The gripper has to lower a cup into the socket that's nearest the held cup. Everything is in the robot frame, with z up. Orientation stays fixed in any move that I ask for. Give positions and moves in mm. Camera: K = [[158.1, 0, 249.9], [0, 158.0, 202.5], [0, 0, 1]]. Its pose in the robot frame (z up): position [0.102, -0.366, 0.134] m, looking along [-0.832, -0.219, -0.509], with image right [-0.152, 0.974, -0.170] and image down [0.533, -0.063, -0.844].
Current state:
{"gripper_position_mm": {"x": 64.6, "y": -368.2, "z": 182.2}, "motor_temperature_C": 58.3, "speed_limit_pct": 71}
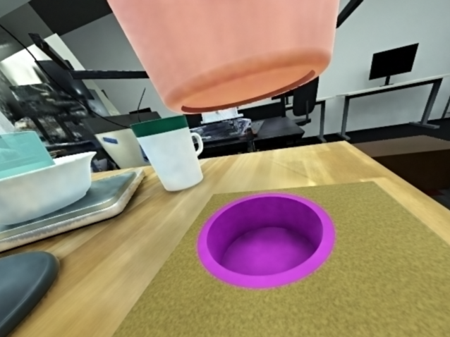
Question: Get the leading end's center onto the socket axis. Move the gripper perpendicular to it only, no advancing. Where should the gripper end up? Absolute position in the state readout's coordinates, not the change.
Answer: {"x": 59.7, "y": -371.1, "z": 182.2}

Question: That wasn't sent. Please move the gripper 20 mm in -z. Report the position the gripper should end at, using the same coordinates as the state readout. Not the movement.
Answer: {"x": 64.6, "y": -368.2, "z": 162.2}
